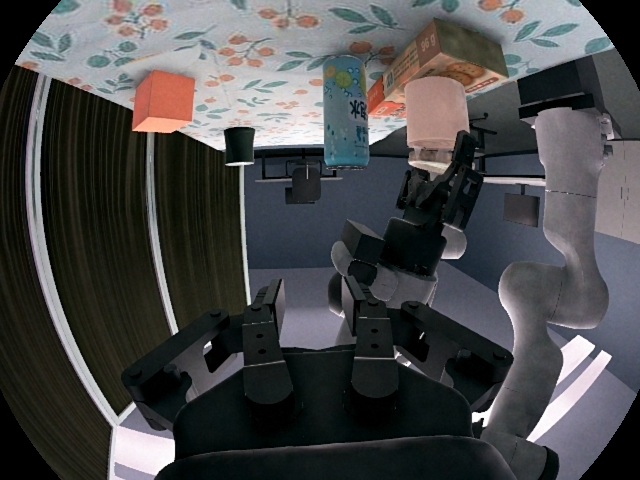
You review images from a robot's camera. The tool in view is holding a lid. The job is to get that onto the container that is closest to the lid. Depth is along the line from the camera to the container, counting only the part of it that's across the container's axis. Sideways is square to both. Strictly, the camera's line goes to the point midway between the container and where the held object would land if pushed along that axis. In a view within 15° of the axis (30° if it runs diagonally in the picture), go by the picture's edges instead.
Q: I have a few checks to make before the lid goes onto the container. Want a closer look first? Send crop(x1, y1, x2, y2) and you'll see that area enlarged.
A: crop(370, 80, 500, 210)
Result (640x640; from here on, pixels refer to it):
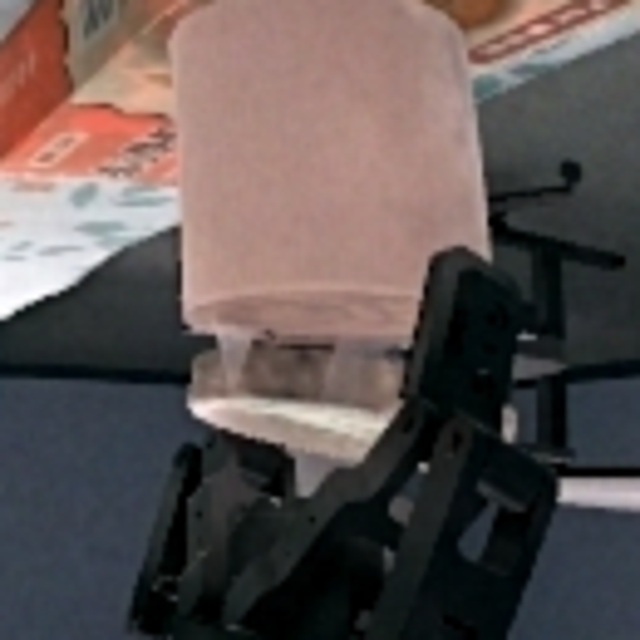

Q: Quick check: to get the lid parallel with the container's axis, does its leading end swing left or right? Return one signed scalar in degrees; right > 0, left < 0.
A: -8

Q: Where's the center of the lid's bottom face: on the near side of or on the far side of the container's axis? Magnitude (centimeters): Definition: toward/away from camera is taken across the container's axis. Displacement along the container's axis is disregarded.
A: Hard to tell from this view: somewhere between 0.90 cm to the near side and 1.80 cm to the far side. A closer look or another angle would help.
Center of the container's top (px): [338, 312]
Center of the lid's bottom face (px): [355, 390]
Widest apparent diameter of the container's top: 296 px
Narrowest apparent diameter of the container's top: 55 px
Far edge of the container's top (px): [340, 337]
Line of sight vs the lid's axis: 79 degrees
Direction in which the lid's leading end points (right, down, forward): [0.13, -0.97, -0.22]
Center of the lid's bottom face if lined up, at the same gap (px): [341, 388]
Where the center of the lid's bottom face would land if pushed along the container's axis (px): [352, 314]
